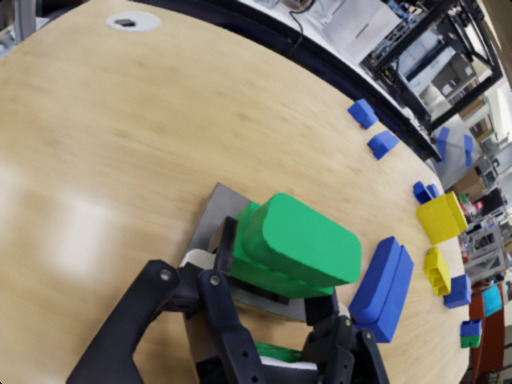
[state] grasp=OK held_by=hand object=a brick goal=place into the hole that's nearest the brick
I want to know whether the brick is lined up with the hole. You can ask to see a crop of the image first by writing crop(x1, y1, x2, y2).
crop(180, 150, 380, 350)
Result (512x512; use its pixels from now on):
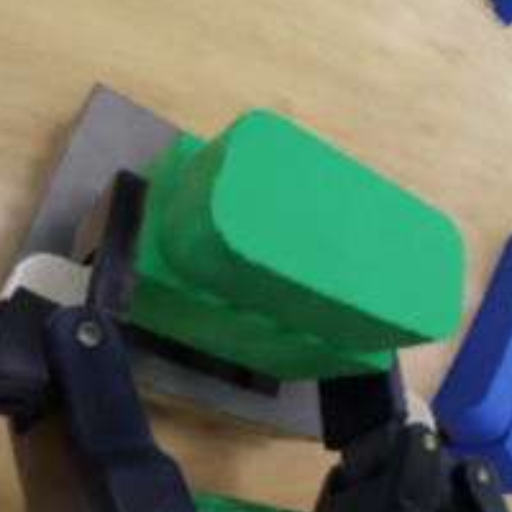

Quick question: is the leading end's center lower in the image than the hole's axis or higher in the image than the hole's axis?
Higher
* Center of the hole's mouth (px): (192, 304)
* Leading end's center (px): (207, 291)
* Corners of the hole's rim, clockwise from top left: (103, 196), (301, 292), (276, 399), (56, 313)
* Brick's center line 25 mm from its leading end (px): (261, 272)
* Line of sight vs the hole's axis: 29°
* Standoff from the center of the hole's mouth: 3.2 mm
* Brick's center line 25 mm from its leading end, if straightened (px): (262, 272)
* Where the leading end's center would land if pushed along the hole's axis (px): (201, 293)
